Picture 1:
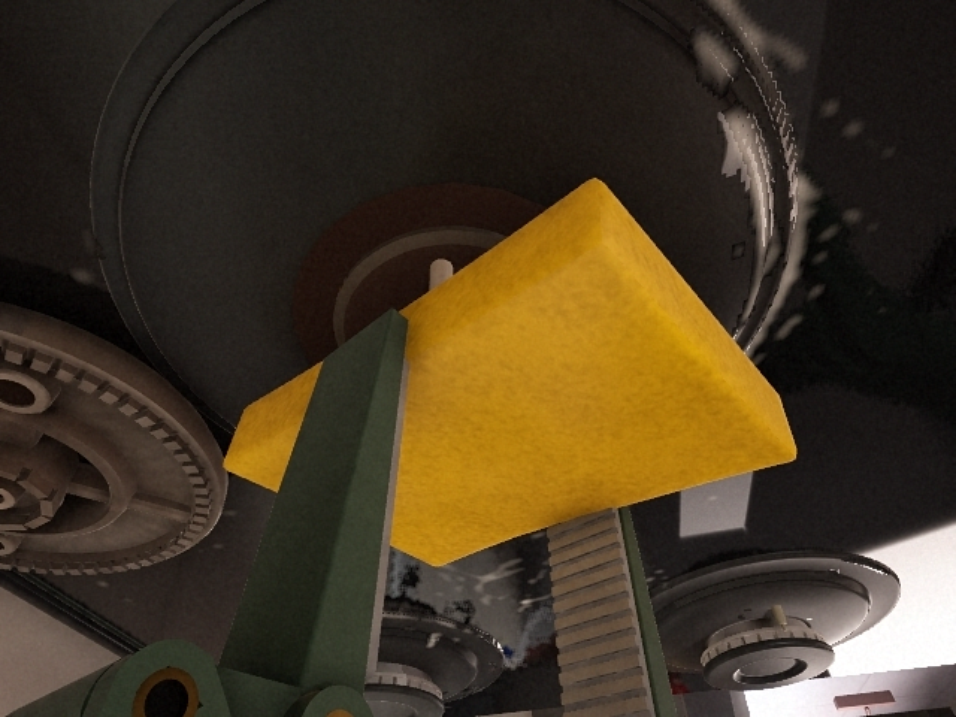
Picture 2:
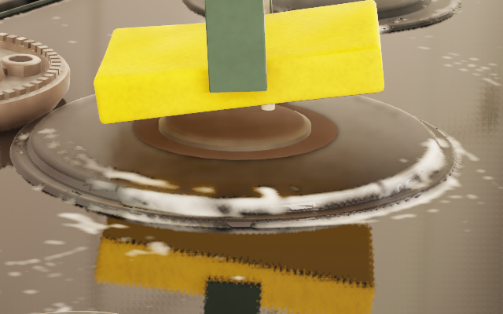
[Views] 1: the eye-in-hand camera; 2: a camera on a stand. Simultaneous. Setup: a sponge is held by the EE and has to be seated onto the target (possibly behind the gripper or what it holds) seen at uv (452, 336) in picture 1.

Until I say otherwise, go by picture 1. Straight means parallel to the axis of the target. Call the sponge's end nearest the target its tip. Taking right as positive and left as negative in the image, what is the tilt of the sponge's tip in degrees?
6.3°
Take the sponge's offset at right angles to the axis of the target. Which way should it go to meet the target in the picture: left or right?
Left
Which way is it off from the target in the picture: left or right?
Right
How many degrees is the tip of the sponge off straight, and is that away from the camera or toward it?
6.2°, toward the camera
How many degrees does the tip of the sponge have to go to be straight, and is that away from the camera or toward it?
6.2°, away from the camera
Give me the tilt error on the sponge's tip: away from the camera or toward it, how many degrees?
Toward the camera, 6.2°
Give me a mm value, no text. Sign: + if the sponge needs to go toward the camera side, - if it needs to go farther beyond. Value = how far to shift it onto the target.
5.1
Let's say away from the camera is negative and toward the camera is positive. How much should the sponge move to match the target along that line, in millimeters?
+5.1 mm
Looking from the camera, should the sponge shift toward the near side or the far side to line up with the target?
Near side
